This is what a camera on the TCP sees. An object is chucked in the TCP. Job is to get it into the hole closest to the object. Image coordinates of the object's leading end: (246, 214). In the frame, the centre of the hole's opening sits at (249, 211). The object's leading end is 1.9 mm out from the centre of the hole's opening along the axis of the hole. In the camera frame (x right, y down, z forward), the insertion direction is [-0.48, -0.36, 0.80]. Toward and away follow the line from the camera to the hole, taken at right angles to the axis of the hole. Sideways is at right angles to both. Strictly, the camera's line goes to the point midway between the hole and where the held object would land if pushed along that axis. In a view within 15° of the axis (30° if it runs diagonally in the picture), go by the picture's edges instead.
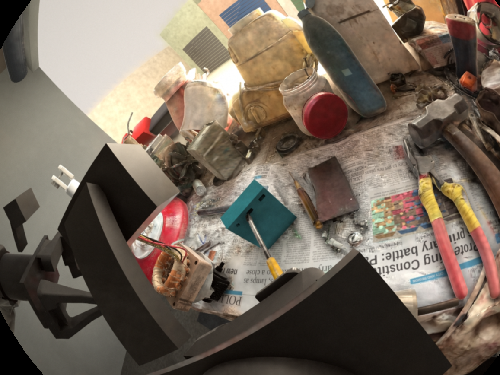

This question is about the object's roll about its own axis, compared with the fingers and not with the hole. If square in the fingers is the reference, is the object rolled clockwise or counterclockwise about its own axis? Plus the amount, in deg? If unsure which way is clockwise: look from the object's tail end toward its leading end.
Hard to tell from this view: probably between 12° clockwise and 41° counterclockwise. A closer look or another angle would help.
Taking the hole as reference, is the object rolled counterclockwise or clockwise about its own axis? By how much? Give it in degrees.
Unclear from this view: somewhere between 4° clockwise and 49° counterclockwise. A closer look or another angle would help.
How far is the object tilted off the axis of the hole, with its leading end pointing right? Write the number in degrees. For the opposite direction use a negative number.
7
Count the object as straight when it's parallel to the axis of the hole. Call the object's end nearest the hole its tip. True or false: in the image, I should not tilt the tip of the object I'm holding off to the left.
False
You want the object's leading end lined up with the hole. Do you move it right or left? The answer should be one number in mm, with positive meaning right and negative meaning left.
5
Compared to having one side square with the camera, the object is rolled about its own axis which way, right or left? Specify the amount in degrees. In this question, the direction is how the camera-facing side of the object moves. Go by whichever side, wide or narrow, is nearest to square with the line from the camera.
Hard to tell from this view: probably between 35° left and 17° right. I'd look again from closer, or from another side.
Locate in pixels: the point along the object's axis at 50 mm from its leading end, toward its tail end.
(263, 243)
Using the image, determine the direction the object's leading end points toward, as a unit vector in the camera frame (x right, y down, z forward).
[-0.37, -0.43, 0.82]
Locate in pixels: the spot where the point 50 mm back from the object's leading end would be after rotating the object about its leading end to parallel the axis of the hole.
(268, 239)
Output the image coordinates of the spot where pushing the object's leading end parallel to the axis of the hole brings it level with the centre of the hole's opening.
(246, 213)
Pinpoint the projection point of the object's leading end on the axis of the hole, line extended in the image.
(250, 212)
